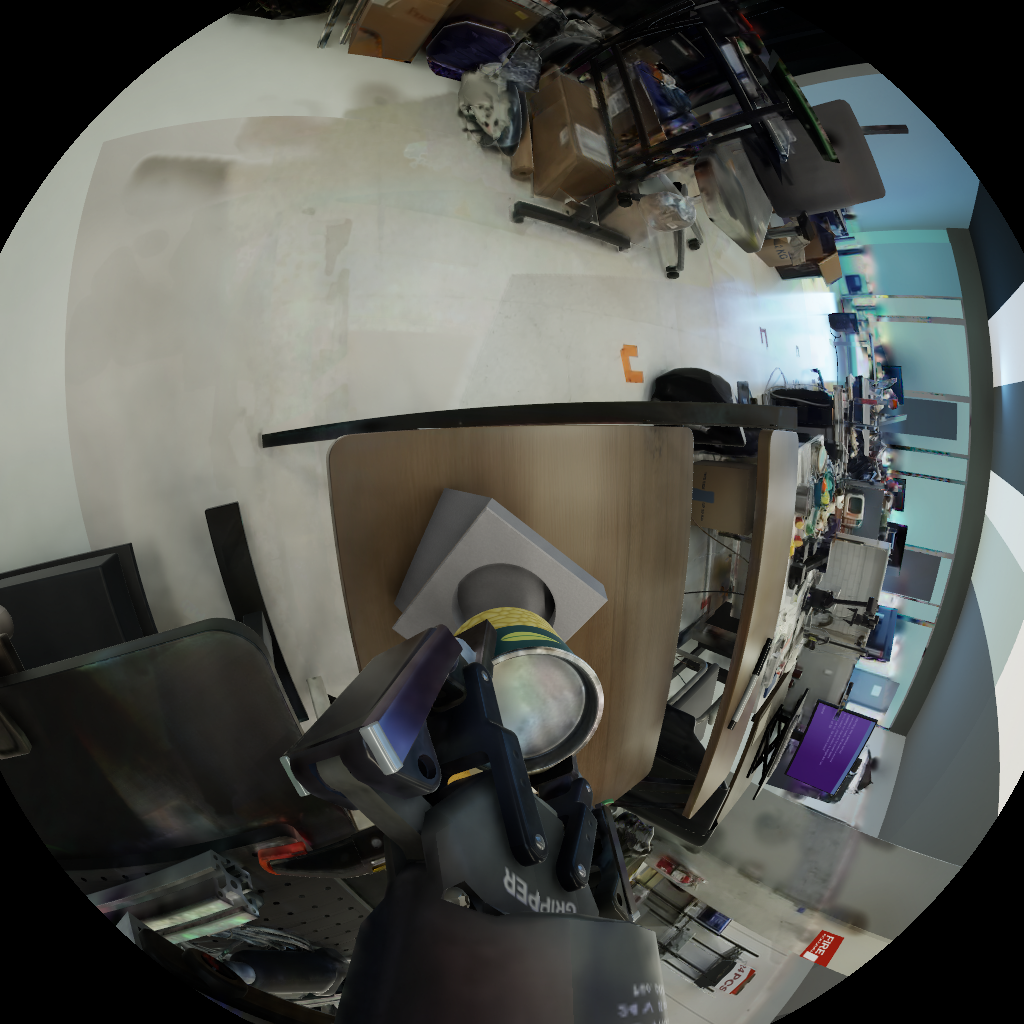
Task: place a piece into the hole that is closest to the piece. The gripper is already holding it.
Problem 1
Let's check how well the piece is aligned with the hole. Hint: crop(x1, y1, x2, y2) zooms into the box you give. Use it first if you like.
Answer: crop(400, 480, 680, 760)
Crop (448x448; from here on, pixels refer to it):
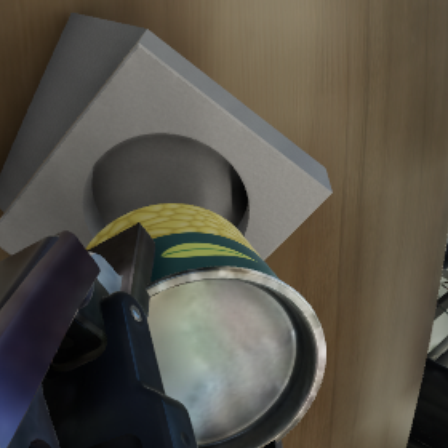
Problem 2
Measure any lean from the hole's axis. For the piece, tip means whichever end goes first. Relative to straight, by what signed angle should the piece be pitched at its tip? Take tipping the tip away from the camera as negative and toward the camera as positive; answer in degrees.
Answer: +12.9°
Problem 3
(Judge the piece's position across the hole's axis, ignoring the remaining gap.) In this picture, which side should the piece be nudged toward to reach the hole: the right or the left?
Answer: It should be nudged toward the left.
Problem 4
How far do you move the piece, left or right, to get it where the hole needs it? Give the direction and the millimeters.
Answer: 6.5 mm left
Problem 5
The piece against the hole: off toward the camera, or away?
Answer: away
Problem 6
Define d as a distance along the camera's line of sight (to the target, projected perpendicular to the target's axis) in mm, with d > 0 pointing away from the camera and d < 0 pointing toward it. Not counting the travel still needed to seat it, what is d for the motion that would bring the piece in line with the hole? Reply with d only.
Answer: -9.2
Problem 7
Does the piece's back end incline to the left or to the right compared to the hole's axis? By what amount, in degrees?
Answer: right, 14.6°
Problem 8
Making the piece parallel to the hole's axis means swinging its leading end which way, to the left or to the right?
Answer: right
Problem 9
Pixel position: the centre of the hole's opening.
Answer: [164, 210]
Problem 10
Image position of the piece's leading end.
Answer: [166, 290]
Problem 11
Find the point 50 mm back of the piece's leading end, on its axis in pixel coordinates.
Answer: [201, 371]
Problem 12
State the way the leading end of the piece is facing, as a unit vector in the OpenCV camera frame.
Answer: [-0.20, -0.08, 0.98]
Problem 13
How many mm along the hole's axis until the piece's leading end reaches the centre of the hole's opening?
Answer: 37.2 mm
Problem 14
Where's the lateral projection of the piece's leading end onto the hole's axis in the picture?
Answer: [151, 265]
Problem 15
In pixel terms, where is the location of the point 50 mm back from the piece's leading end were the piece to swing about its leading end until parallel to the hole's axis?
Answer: [145, 395]
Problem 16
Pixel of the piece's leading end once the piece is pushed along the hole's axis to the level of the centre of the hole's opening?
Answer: [177, 234]
